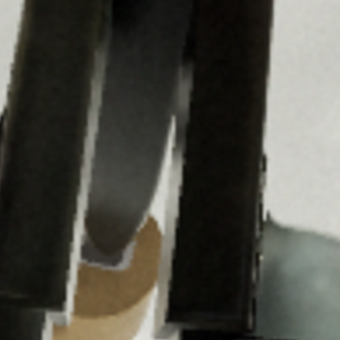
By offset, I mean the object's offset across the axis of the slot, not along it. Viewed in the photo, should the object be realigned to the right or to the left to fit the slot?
Left

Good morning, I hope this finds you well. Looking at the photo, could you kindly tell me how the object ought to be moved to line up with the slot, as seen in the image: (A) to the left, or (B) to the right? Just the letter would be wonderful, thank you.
A

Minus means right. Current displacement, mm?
-3 mm
